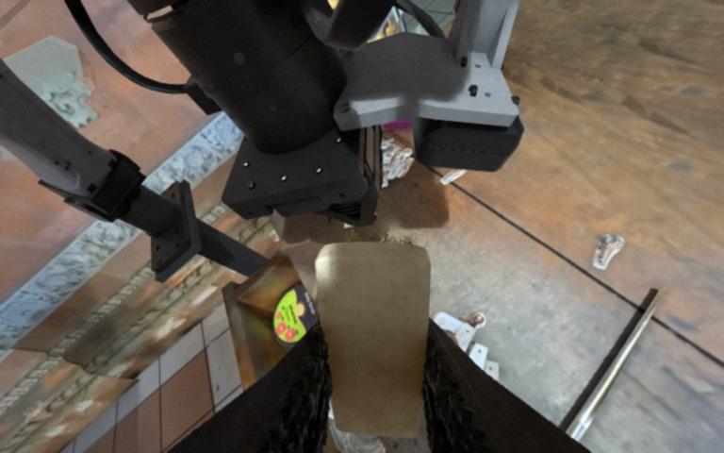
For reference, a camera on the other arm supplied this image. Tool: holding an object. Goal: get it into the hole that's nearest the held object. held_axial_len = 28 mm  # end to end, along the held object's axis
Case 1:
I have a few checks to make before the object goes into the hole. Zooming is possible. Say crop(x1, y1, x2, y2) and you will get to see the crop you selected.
crop(280, 170, 380, 270)
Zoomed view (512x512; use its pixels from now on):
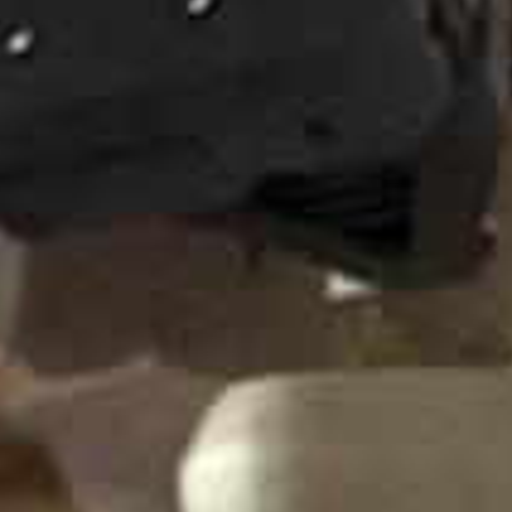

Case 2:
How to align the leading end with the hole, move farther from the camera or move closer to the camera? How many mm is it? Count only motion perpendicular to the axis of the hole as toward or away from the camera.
1.8 mm farther

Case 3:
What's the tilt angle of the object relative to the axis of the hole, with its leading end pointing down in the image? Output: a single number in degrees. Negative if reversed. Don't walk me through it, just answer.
0

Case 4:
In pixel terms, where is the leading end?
(330, 274)

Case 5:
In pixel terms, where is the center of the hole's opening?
(252, 242)

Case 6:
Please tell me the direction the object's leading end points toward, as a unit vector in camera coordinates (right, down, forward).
[-0.90, 0.23, 0.36]

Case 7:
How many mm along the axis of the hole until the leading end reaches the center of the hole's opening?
12.5 mm

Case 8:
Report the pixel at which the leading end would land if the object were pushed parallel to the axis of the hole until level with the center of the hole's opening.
(262, 293)

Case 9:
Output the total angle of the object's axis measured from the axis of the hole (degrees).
0
